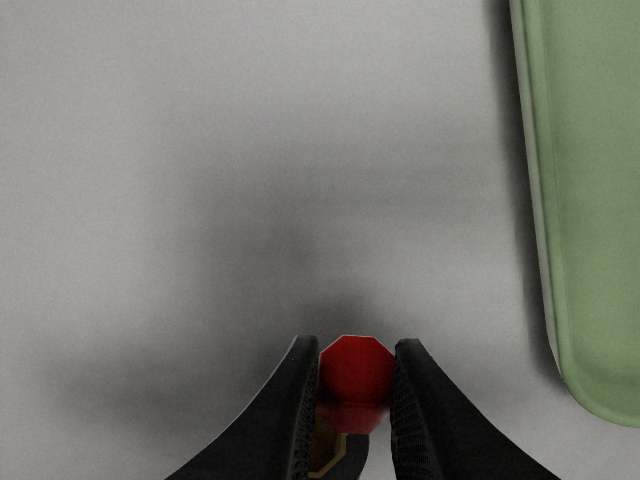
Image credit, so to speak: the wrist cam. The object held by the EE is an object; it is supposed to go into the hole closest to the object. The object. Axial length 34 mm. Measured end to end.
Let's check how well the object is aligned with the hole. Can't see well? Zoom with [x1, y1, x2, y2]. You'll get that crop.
[220, 260, 440, 480]
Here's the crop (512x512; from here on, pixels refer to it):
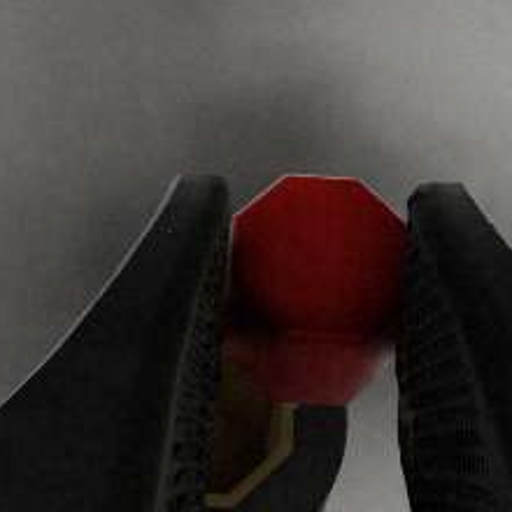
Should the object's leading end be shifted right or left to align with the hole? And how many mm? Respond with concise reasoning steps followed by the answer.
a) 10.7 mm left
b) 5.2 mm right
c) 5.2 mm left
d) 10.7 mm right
Leading end at (290, 400), hole at (196, 403)
Gap along the axis ≈ 14.5 mm
Pushed straight in, it lands at (277, 448)
Its miss has a component of 88.0 px right
Scale that way ≈ 8.22 px/mm
Offset = 88.0 / 8.22 = 10.7 mm
Answer: a
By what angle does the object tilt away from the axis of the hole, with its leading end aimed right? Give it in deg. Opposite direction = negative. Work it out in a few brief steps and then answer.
Leading end at (290, 400)
30 mm back along its center line: (319, 274)
If it were straight, that would be at (324, 272)
The difference has a component of 5.4 px left
At about 10.74 px/mm, that's 5.4 / 10.74 = 0.5 mm
Its back end leans asin(0.5 / 30) = 1° that way, so its leading end points right
Answer: +1
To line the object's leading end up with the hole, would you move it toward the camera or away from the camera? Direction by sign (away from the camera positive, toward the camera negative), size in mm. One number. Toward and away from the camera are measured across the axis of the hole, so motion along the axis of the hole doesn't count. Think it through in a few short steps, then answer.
Leading end at (290, 400), hole at (196, 403)
Gap along the axis ≈ 14.5 mm
Pushed straight in, it lands at (277, 448)
Its miss has a component of 25.8 px toward the camera
Scale that way ≈ 8.15 px/mm
Offset = 25.8 / 8.15 = 3.2 mm
Answer: +3.2
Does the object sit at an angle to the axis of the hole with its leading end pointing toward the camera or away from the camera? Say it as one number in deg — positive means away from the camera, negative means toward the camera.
+1
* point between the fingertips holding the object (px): (320, 238)
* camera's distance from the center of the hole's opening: 16.0 cm
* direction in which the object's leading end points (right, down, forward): [-0.05, 0.67, 0.74]
